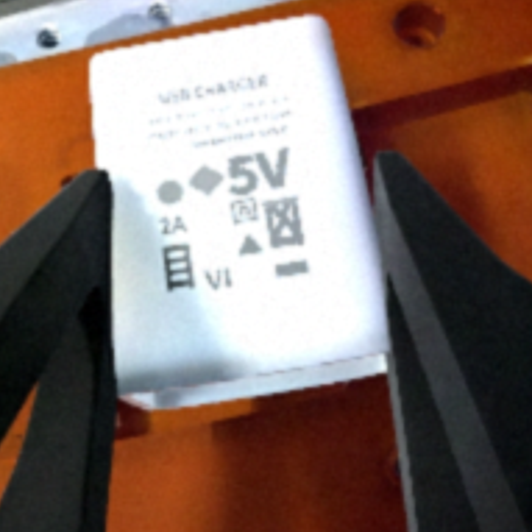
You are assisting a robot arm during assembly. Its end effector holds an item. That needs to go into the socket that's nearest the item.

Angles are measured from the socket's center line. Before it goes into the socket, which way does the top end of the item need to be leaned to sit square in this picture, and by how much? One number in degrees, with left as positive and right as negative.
-2°

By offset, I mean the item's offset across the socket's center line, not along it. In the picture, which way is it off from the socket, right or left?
right

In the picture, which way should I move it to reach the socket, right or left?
left

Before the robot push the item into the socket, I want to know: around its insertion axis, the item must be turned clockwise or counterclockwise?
Counterclockwise

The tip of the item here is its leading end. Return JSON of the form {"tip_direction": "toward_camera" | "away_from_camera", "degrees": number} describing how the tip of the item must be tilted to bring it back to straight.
{"tip_direction": "toward_camera", "degrees": 6}

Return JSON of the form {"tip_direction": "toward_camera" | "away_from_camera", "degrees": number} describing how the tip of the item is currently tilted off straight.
{"tip_direction": "away_from_camera", "degrees": 6}
